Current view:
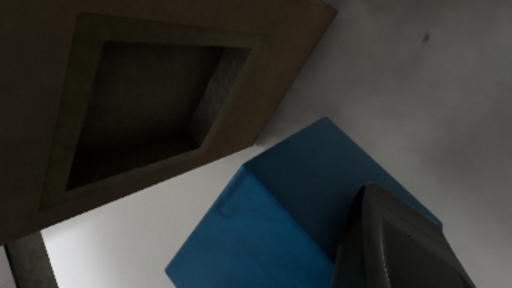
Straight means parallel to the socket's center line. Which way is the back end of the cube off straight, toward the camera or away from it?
Away from the camera, by 5°.
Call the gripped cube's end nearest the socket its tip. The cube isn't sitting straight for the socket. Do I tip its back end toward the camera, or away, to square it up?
Toward
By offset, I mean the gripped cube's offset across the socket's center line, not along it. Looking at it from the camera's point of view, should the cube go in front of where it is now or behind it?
front
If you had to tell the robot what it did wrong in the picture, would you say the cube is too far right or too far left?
I'd say it's too far right.
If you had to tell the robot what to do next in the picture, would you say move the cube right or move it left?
I'd say move it left.
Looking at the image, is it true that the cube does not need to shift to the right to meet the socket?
Yes
